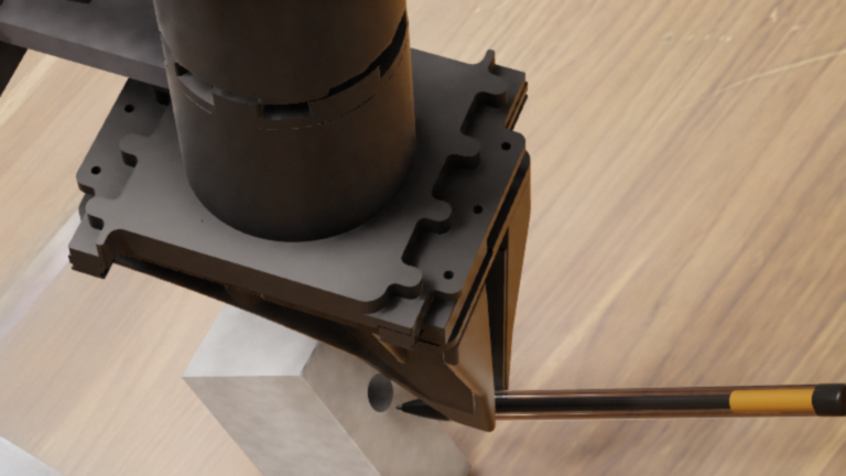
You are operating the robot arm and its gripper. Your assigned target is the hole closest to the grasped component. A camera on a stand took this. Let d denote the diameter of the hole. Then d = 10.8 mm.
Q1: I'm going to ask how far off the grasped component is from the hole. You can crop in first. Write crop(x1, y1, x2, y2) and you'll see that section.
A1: crop(360, 356, 480, 476)
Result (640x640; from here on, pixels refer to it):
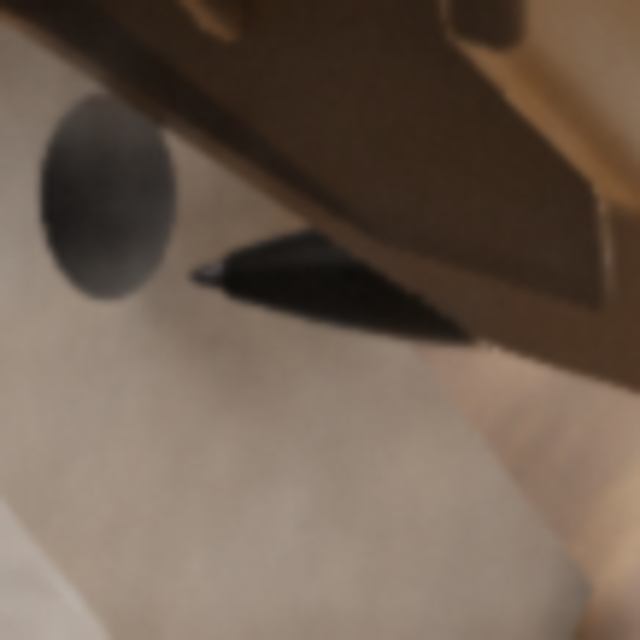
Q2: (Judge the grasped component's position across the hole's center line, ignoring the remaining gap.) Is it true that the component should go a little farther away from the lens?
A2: No
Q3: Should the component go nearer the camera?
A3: Yes
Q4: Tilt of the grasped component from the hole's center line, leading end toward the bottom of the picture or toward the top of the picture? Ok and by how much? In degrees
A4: Down, 0.7 degrees
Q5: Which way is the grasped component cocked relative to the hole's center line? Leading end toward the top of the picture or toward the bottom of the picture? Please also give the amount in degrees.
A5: Down, 0.7 degrees
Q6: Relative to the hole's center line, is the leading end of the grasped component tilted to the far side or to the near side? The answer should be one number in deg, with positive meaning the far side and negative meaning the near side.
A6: -1.2
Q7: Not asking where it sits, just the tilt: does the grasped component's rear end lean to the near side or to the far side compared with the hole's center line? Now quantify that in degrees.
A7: Far side, 1.2 degrees
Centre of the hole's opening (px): (108, 196)
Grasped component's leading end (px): (193, 276)
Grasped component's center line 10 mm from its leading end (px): (344, 273)
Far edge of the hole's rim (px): (176, 196)
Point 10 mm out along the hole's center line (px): (256, 195)
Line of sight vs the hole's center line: 49.4 degrees
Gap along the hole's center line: 0.1 cm
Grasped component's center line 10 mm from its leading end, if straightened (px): (341, 275)
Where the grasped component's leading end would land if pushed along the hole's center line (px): (182, 276)
